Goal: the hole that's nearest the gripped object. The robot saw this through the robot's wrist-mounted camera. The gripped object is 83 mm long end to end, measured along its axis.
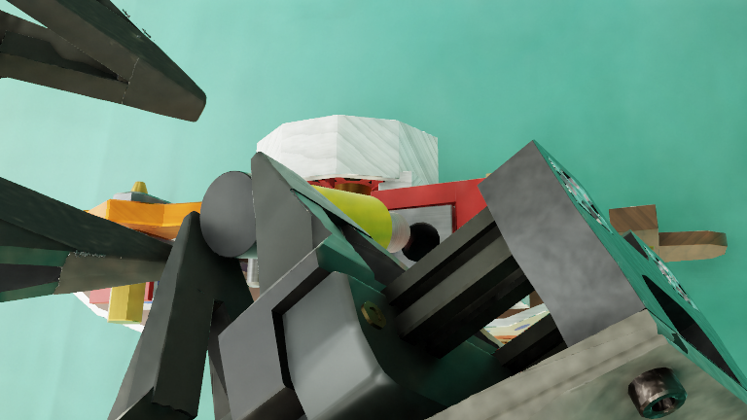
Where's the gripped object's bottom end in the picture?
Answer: (395, 232)

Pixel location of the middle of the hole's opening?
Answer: (419, 241)

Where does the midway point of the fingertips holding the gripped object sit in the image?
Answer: (248, 199)

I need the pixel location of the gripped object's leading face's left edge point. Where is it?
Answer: (380, 235)

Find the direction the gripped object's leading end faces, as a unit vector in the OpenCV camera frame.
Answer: [0.53, 0.08, 0.85]

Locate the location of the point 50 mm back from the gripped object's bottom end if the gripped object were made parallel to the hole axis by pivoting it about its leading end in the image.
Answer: (334, 190)

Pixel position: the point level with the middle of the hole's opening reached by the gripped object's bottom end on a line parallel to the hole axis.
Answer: (405, 239)

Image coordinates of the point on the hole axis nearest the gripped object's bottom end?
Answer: (410, 235)

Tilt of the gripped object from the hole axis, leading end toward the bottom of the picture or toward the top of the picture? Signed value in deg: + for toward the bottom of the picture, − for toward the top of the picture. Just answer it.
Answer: -9.7

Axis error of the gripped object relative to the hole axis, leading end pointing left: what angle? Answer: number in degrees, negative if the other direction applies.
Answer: -9.6

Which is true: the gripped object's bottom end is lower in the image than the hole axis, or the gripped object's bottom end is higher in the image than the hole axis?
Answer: higher

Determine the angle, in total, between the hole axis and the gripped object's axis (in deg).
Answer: 13.7 degrees
